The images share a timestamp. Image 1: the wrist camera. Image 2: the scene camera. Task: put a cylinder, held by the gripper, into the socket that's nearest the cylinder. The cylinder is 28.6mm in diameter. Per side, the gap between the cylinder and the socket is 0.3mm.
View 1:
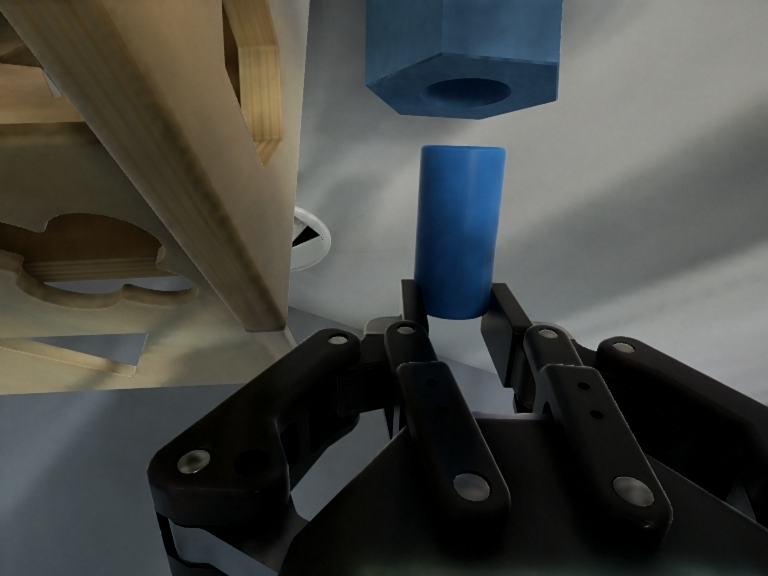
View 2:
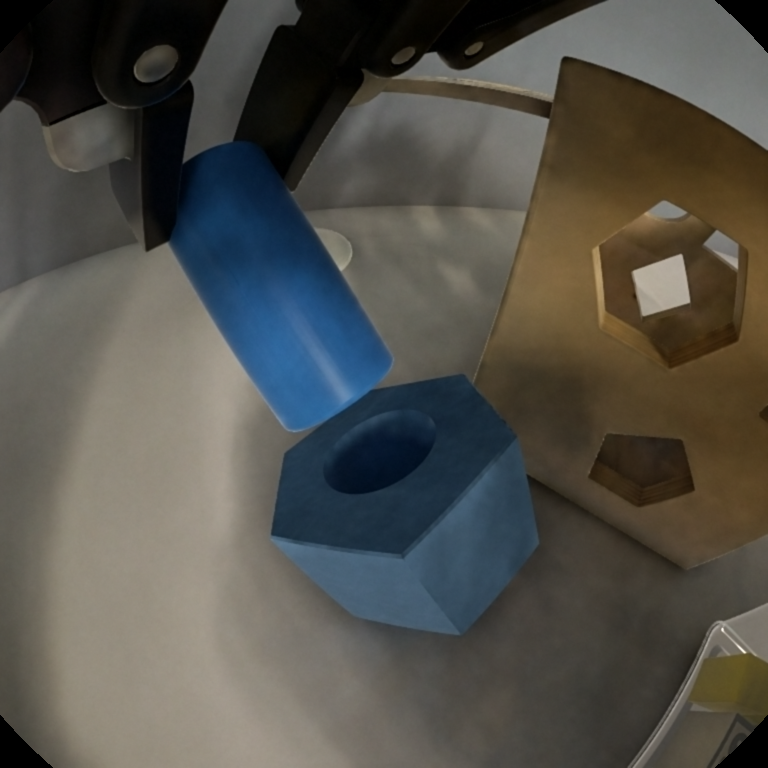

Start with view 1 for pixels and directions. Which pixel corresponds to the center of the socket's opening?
(464, 94)

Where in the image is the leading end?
(463, 145)

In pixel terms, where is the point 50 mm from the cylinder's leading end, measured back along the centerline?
(451, 287)

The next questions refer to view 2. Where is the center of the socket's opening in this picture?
(377, 447)

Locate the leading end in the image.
(340, 394)

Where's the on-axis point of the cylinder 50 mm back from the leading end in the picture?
(222, 207)

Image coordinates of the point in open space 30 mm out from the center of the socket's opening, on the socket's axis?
(317, 337)

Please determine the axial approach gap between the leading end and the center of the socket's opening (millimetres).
15.9 mm

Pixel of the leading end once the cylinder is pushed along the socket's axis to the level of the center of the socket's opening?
(370, 447)

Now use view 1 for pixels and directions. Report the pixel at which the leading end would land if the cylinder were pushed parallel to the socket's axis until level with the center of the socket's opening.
(465, 96)

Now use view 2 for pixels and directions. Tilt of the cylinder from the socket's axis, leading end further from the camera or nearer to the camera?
nearer

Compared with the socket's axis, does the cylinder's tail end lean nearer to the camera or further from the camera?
further

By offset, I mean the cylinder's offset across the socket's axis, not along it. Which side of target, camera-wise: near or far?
Far.

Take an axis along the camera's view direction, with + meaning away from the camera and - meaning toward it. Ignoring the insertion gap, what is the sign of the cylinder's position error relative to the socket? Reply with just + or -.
+

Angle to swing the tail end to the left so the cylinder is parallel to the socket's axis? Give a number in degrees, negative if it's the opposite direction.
-5

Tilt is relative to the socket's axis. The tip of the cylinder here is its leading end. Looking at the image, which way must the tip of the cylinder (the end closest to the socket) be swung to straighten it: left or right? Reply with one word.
left

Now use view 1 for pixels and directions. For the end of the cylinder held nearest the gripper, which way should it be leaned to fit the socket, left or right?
right

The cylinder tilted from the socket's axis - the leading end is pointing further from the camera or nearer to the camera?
nearer

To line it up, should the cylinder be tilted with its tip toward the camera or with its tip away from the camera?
Tilt it 12° with its tip away from the camera.
